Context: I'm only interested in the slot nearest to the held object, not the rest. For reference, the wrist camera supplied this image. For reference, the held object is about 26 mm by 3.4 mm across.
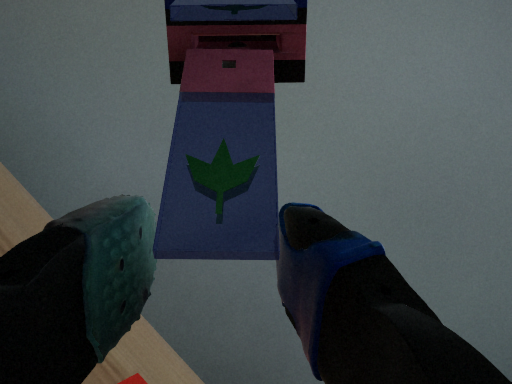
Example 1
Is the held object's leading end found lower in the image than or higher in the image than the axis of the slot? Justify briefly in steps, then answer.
Leading end at (230, 53), slot at (237, 42)
Gap along the axis ≈ 9.6 mm
Pushed straight in, it lands at (230, 47)
Its miss has a component of 5.1 px toward the bottom of the picture
Scale that way ≈ 3.21 px/mm
Offset = 5.1 / 3.21 = 1.6 mm
So: lower
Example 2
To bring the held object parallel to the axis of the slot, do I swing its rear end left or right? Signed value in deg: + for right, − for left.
1
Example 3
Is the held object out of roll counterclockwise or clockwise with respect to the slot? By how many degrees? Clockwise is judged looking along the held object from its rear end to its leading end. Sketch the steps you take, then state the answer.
Across its leading end, its midline runs from (187, 53) to (273, 54)
Matched to the slot, that would run from (187, 53) to (273, 53)
So it's rolled about 0°
So: 0 degrees
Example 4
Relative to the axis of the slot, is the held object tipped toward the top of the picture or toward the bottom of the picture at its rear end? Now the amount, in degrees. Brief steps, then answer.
Leading end at (230, 53)
50 mm back along its center line: (222, 167)
If it were straight, that would be at (223, 98)
The difference has a component of 73.7 px toward the bottom of the picture
At about 4.17 px/mm, that's 73.7 / 4.17 = 17.7 mm
Its rear end leans asin(17.7 / 50) = 21° that way, so its leading end points toward the top of the picture
So: down, 21 degrees
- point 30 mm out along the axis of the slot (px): (235, 62)
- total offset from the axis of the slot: 2.7 mm
